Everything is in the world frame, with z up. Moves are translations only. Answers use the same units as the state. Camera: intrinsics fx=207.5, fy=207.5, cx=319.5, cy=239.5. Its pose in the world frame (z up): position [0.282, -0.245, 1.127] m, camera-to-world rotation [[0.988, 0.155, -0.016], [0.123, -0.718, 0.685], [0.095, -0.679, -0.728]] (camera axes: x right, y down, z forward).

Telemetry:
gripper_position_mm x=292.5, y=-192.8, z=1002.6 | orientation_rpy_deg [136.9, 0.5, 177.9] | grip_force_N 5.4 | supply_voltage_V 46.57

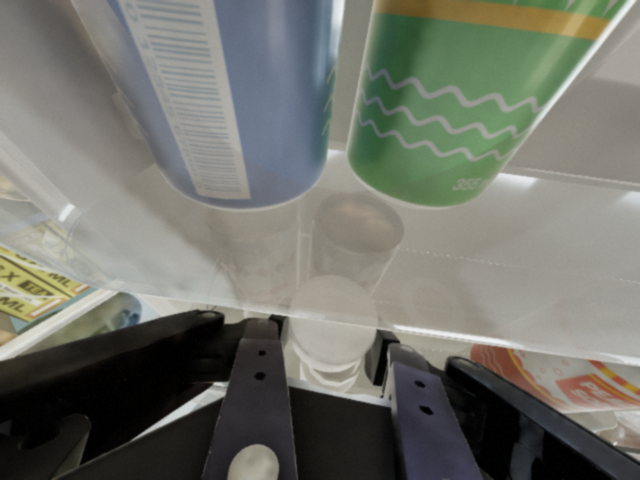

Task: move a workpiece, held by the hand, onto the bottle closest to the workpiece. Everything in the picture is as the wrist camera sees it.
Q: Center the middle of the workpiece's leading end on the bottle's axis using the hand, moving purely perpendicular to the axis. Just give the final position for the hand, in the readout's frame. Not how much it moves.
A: x=300.9, y=-194.3, z=1002.6
